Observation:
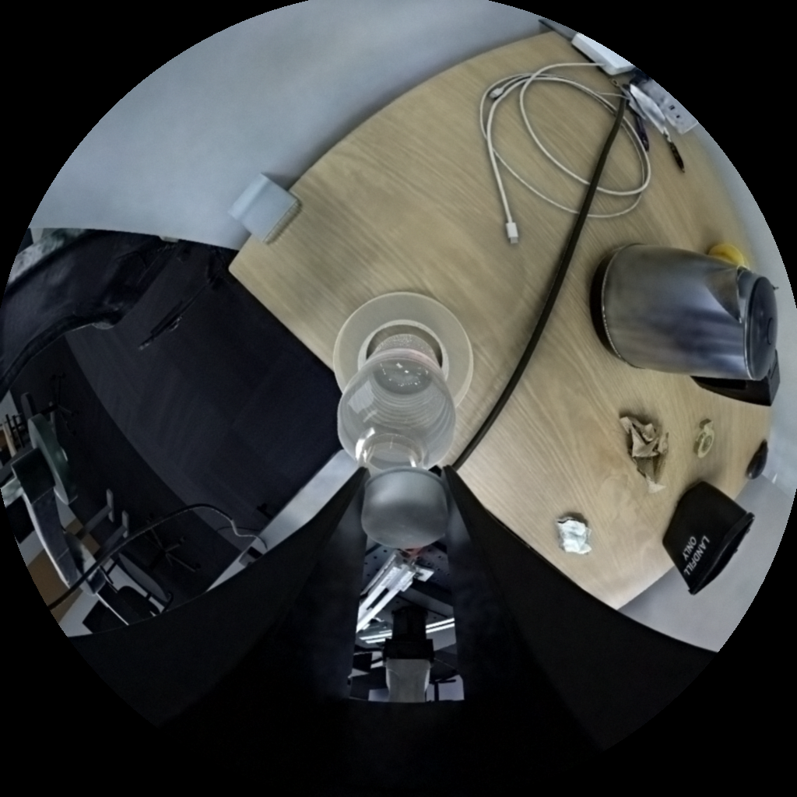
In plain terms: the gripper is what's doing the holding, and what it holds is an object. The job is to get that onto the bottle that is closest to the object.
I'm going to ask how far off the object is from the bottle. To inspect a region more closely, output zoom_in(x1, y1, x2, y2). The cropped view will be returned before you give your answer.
zoom_in(340, 410, 480, 550)
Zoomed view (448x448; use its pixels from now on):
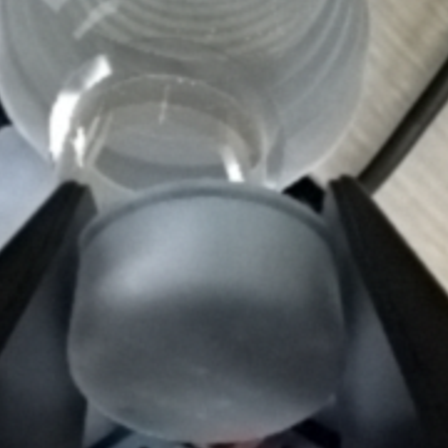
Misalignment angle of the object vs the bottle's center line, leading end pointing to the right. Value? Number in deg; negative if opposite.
-1
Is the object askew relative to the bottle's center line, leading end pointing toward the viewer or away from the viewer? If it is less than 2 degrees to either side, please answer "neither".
Toward
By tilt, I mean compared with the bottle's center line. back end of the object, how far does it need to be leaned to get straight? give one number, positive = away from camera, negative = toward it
-8°
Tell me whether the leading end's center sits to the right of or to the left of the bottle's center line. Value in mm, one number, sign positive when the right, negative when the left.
6
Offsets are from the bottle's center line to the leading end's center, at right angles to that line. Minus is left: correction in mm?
-6 mm
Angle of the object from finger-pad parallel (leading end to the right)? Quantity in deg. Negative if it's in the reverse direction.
0
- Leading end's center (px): [208, 281]
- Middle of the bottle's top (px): [159, 198]
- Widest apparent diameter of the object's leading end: 279 px
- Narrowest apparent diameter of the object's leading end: 187 px
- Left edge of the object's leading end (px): [69, 270]
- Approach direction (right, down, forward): [0.05, -0.33, 0.94]
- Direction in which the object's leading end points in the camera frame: [0.03, -0.45, 0.89]
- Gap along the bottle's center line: 15 mm
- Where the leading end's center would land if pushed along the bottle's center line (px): [212, 201]
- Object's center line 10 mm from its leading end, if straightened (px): [205, 347]
